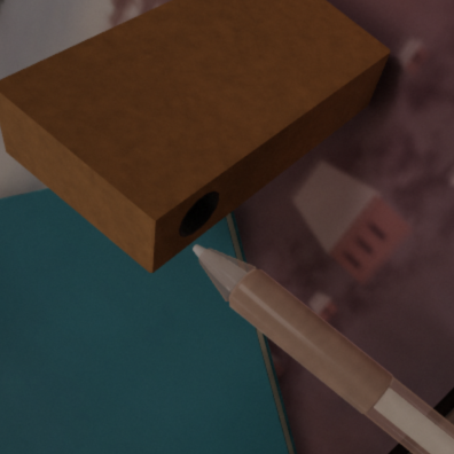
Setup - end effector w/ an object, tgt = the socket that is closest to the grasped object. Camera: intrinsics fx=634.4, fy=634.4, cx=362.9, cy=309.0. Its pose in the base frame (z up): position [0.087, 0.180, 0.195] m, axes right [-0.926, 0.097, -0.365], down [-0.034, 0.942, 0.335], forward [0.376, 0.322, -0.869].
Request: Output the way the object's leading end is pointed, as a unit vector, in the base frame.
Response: [0.77, -0.64, 0.02]
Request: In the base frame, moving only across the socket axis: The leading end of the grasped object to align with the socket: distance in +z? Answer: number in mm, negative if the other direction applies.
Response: -9.5
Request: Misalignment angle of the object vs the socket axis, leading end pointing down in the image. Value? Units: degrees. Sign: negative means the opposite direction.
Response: 0.9
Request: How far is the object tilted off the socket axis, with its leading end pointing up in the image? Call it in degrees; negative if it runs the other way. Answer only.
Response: -0.9
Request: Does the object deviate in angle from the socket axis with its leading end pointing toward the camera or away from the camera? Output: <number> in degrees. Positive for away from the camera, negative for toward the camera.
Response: -0.8
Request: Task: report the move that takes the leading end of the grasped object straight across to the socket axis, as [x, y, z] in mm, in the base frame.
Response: [-0.7, -0.9, -9.5]
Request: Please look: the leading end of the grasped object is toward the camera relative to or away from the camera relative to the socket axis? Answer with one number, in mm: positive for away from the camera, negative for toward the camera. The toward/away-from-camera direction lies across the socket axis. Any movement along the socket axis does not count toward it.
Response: -7.3
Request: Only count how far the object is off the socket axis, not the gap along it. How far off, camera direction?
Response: 7.3 mm too close to the camera.
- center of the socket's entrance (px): (199, 214)
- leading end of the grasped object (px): (194, 246)
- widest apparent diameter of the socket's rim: 50 px
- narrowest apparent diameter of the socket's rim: 19 px
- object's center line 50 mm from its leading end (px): (375, 392)
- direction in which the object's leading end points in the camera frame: [-0.78, -0.62, 0.07]
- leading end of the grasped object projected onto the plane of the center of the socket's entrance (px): (171, 227)
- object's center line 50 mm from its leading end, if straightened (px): (373, 395)
